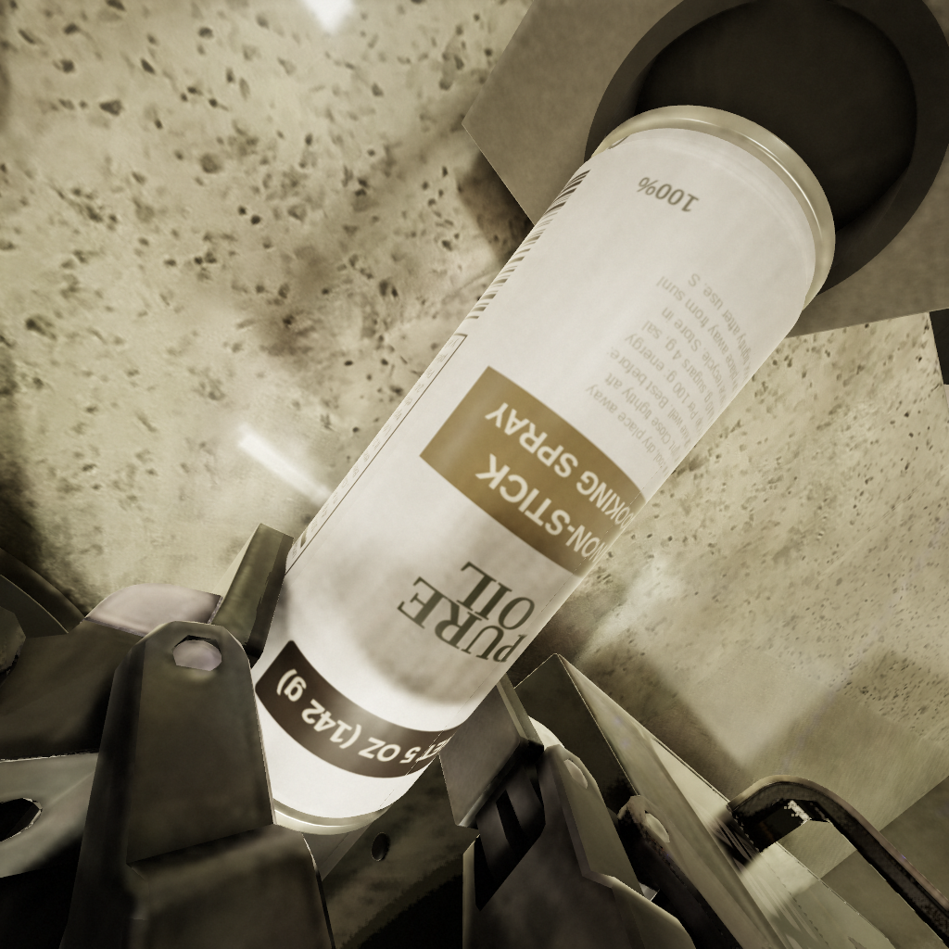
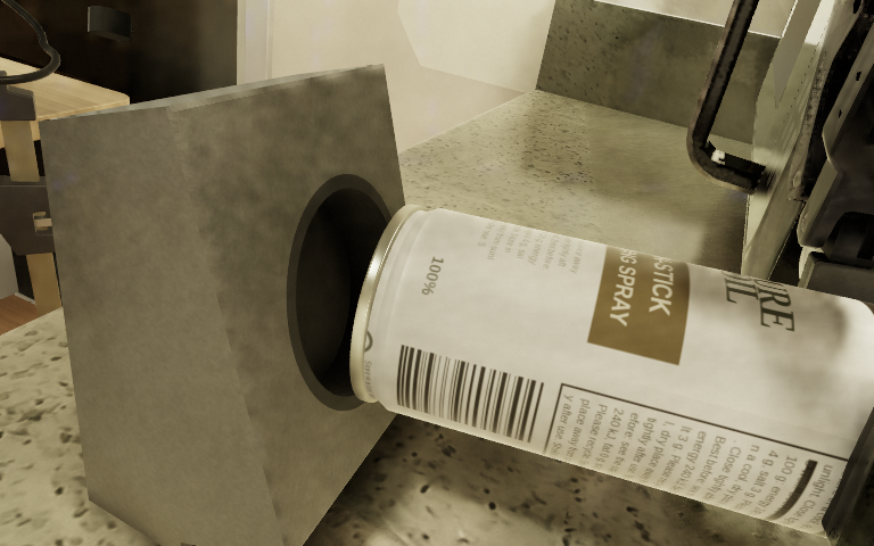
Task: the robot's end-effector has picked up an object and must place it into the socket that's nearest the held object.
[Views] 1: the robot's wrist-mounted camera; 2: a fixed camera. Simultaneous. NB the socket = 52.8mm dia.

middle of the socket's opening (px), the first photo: (718, 196)
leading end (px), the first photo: (688, 240)
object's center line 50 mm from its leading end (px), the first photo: (535, 432)
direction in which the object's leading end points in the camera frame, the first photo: [0.62, -0.78, -0.07]
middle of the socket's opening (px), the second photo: (354, 291)
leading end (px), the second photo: (389, 301)
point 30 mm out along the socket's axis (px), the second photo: (465, 293)
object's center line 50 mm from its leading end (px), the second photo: (584, 351)
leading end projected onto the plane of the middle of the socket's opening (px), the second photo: (360, 301)
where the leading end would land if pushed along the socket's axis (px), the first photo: (705, 213)

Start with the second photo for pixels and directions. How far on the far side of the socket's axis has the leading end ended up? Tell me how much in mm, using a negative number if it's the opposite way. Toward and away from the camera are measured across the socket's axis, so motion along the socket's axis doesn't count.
3.2

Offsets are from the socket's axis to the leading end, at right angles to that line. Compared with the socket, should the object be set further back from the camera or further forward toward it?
Further forward

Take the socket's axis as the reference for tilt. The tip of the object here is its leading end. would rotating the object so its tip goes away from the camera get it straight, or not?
yes

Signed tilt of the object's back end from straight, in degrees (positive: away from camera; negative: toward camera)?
+10°

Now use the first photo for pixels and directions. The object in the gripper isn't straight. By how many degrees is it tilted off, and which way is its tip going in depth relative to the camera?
15°, tip toward the camera

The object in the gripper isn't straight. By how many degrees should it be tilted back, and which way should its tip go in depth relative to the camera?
15°, tip away from the camera
